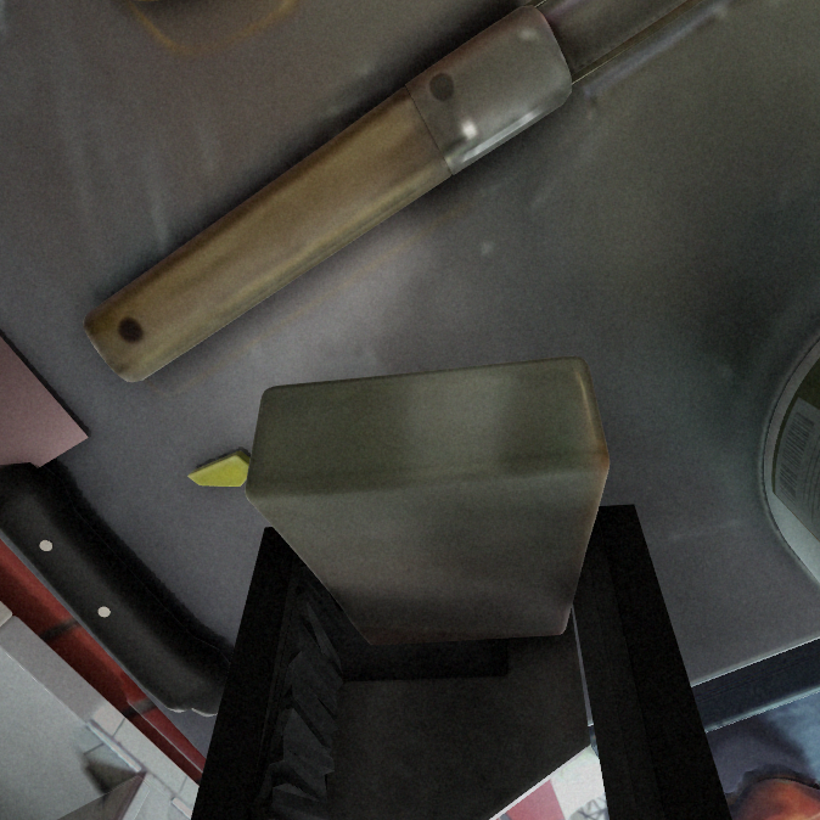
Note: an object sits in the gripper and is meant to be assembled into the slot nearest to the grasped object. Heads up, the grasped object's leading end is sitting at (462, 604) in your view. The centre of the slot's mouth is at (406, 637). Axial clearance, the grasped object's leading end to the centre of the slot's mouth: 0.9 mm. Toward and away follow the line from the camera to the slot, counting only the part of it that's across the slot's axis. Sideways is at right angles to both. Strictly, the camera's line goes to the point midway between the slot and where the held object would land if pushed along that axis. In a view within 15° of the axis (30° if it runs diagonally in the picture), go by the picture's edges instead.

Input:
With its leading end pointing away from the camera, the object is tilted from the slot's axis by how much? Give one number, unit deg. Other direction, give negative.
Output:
1

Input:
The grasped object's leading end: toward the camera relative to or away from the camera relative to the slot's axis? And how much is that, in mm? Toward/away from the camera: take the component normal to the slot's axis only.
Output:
2 mm away

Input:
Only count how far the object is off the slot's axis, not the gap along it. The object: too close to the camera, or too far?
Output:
Too far

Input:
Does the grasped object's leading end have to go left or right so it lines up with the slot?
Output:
left

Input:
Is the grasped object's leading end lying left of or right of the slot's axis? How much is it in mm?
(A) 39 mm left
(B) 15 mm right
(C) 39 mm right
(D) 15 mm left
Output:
B

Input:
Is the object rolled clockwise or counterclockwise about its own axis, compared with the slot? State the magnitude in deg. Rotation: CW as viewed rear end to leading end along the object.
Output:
1 deg counterclockwise
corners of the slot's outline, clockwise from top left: (314, 603), (503, 594), (510, 676), (305, 683)
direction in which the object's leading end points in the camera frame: [0.11, 0.56, 0.82]
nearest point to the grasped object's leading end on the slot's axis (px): (406, 636)
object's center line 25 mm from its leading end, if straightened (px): (453, 567)
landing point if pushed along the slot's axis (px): (462, 605)
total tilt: 1 deg
